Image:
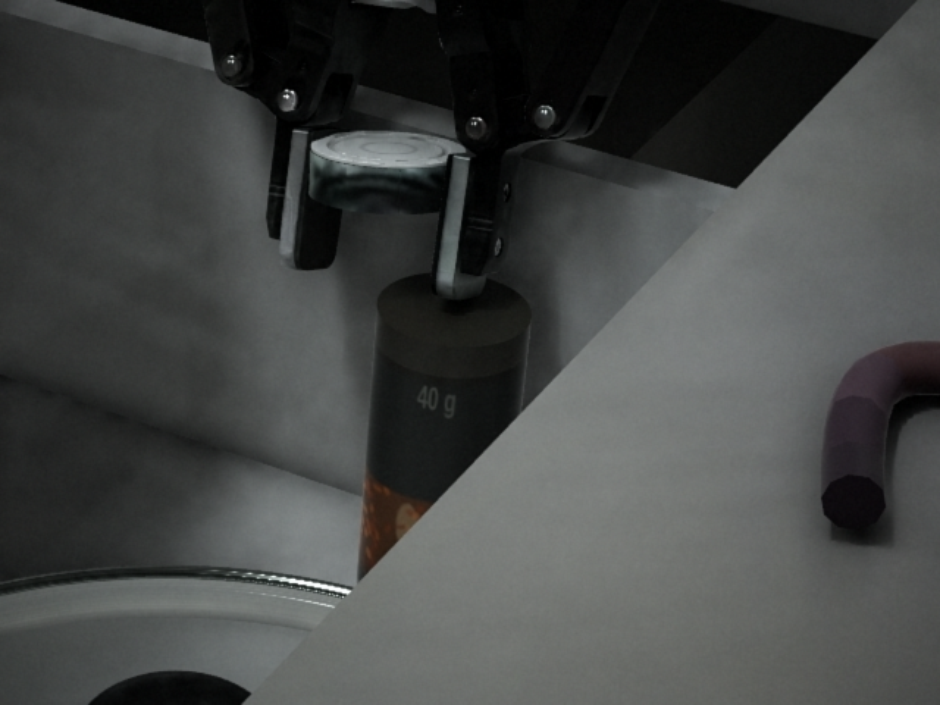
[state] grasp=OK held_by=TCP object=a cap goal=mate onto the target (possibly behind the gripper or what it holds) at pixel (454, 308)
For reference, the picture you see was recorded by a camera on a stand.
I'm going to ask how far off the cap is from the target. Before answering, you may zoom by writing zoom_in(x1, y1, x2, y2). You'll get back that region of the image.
zoom_in(150, 0, 670, 520)
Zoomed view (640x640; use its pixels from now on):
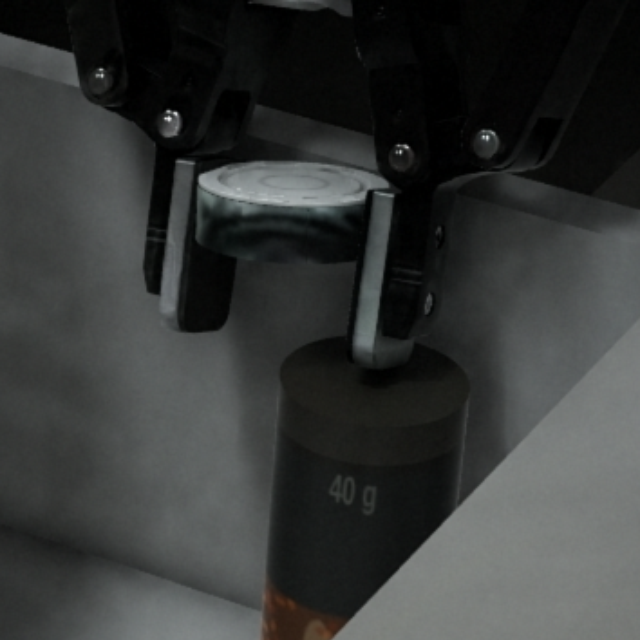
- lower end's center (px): (291, 241)
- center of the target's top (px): (374, 379)
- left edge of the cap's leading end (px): (196, 236)
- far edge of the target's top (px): (377, 334)
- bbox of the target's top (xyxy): [279, 334, 470, 427]
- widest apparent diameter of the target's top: 191 px
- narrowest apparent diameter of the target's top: 91 px
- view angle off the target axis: 61.6 deg
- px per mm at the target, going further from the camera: 2.3
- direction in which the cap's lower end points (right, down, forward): [-0.05, 0.96, 0.29]
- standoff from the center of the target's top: 22 mm
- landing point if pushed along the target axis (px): (284, 331)
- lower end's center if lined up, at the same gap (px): (383, 288)
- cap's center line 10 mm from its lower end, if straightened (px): (295, 198)

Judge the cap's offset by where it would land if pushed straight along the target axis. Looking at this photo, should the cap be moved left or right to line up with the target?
It should be moved right.

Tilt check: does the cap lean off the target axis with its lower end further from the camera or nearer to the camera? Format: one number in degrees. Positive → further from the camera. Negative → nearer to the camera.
-12.7

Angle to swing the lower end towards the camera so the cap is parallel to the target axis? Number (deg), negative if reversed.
-12.7

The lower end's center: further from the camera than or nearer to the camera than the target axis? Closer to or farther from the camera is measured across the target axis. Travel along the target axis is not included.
further

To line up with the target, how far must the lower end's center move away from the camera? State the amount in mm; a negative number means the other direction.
-18
